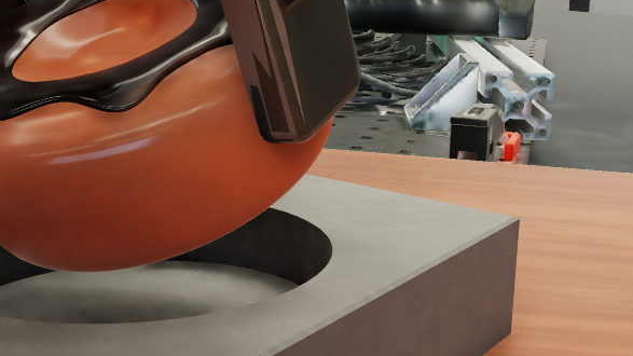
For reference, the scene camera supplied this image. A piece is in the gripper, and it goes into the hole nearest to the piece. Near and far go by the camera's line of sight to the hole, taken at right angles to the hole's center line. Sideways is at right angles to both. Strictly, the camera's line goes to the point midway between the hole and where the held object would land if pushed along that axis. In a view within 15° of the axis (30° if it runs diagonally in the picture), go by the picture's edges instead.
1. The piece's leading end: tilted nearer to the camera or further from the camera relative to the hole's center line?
Further

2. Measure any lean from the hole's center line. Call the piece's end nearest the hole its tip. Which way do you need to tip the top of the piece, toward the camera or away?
away

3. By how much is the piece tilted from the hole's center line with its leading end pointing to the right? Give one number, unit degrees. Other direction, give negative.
22

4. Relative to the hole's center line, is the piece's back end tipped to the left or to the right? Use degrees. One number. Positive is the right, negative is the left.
-22

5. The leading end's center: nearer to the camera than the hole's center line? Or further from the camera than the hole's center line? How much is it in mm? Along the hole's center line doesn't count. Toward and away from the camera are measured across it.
3.2 mm further

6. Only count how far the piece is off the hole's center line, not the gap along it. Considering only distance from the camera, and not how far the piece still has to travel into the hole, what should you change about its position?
Move it closer to the camera

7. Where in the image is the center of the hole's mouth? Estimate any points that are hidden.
x=137, y=247

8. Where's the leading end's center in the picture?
x=170, y=155

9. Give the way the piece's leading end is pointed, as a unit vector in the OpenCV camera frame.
[0.16, 0.77, 0.62]

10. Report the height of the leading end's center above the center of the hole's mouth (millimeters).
15.3

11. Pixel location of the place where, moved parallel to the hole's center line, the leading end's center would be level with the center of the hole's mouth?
x=171, y=240

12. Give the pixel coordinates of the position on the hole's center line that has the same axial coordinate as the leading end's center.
x=136, y=160

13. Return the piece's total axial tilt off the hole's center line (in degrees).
29
